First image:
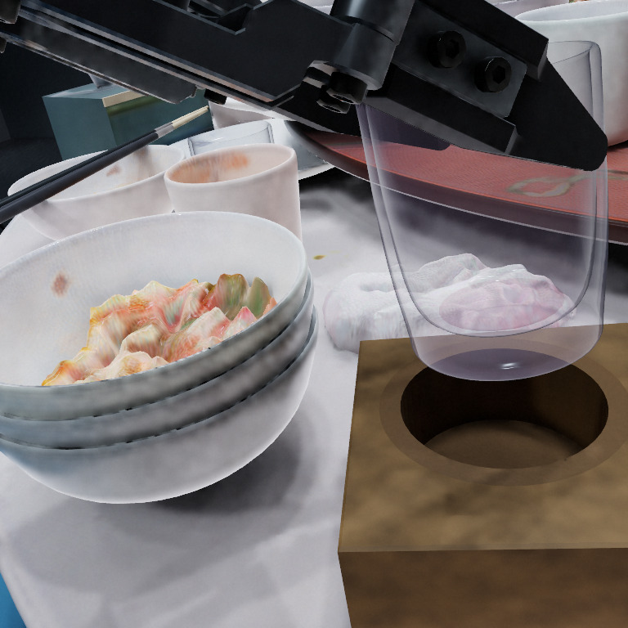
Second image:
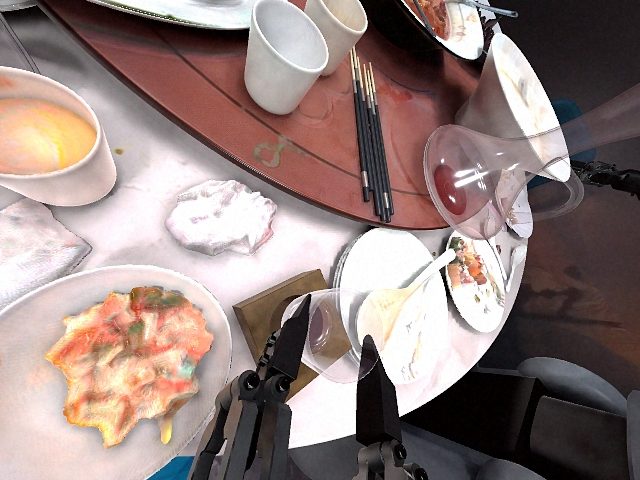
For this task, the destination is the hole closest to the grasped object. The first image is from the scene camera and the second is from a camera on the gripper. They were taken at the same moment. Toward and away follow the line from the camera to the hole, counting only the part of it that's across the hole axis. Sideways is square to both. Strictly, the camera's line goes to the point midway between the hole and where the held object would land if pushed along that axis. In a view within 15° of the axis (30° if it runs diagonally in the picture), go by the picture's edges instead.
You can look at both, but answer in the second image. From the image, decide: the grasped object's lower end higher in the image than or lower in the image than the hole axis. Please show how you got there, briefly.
Leading end at (307, 323), hole at (298, 324)
Gap along the axis ≈ 20.0 mm
Pushed straight in, it lands at (298, 321)
Its miss has a component of 3.0 px toward the top of the picture
Scale that way ≈ 1.12 px/mm
Offset = 3.0 / 1.12 = 2.7 mm
=> Higher
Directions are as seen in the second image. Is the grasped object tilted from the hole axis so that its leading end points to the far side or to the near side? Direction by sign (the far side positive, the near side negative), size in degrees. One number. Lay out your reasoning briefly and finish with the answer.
If it were straight, the grasped object would be seen about 27° from end-on
It's seen about 21° from end-on
Its tail end leans 27 - 21 = 6° to the near side, so its leading end points to the far side
=> +6
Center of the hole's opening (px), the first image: (500, 401)
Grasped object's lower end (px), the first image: (504, 335)
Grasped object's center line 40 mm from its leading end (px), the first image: (486, 190)
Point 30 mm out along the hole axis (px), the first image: (497, 306)
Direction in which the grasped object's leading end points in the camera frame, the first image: [0.22, 0.89, 0.39]
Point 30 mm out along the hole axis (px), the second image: (312, 328)
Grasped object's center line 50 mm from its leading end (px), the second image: (333, 329)
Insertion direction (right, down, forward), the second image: [-0.49, 0.22, 0.84]
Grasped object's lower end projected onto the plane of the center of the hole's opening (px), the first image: (505, 396)
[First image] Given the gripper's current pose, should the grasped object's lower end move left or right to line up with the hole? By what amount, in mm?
Left, 1.4 mm
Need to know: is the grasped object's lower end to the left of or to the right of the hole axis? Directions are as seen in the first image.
Right
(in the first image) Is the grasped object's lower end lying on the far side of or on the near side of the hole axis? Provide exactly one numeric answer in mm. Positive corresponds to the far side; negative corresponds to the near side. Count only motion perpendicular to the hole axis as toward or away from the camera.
+2.3
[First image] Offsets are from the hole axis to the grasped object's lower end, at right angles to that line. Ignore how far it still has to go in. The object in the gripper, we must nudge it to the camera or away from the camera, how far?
To the camera, 2.3 mm.
